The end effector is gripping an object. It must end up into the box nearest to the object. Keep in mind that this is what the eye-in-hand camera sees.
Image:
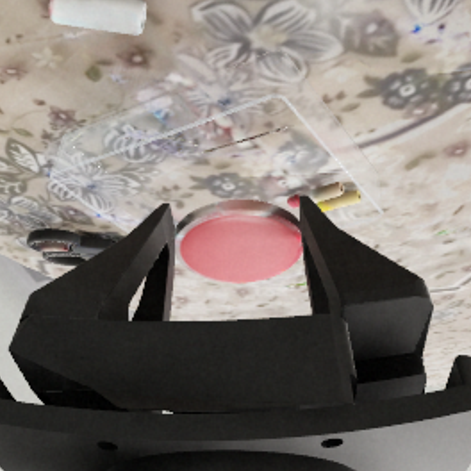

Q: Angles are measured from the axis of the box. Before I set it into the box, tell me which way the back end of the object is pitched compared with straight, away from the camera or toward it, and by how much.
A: Toward the camera by 9°
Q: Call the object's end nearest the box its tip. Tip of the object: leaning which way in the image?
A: Left
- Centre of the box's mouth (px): [216, 201]
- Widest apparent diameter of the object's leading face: 131 px
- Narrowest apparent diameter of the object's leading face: 75 px
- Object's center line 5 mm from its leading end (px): [239, 249]
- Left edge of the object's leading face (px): [173, 236]
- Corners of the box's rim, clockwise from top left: [48, 176], [279, 94], [383, 215], [178, 263]
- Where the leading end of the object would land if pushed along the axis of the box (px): [241, 202]
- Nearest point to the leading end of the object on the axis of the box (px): [212, 237]
